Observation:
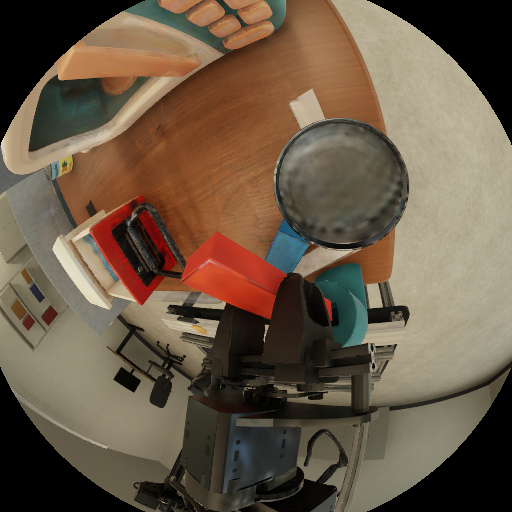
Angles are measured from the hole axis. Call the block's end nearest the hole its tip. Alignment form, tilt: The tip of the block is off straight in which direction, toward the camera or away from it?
The tip is off straight by 6.0° toward the camera.
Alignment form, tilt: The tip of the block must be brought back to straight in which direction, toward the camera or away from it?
The tip must be brought back 6.0° away from the camera.
